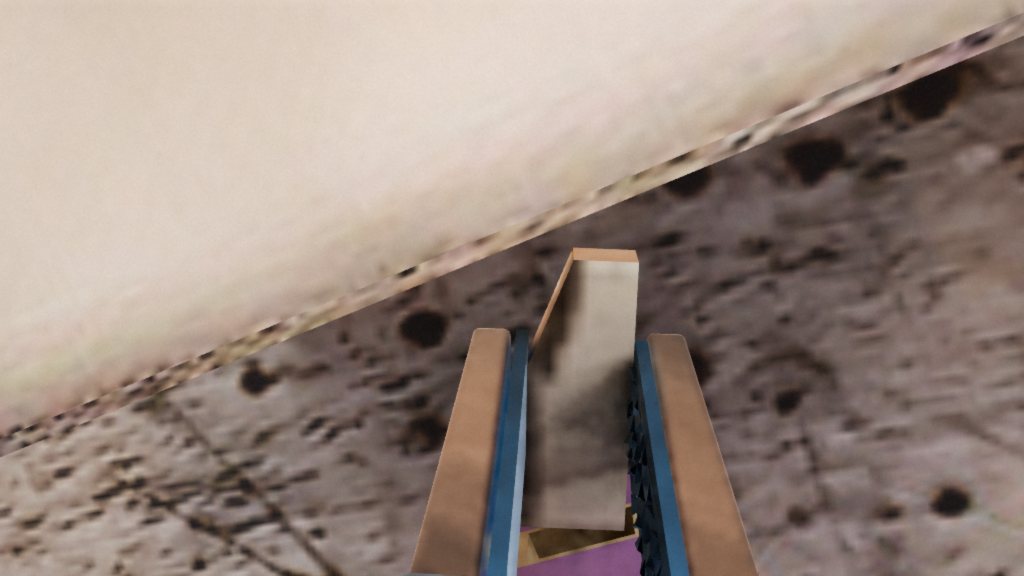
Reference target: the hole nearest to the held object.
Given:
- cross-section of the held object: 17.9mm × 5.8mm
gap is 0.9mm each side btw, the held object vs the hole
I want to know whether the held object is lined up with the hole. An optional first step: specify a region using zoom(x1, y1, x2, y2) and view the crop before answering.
zoom(220, 136, 660, 576)
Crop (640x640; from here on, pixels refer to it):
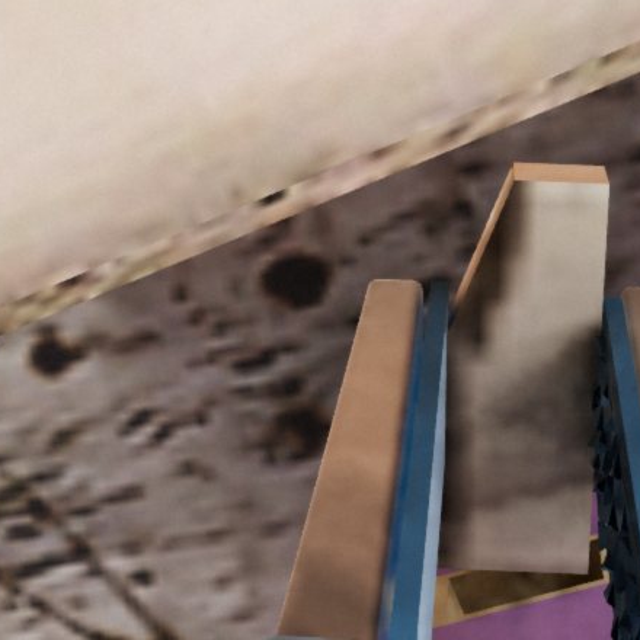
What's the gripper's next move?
Swing the held object's back end 20° to the left and 5° away from the viewer, pivoting on its leading end. Then slide it straight in.
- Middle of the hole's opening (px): (523, 578)
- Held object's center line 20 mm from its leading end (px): (517, 413)
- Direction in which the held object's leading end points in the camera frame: [0.00, 0.93, 0.37]
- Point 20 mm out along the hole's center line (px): (469, 445)
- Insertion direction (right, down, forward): [0.34, 0.88, 0.33]
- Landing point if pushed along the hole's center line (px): (521, 578)
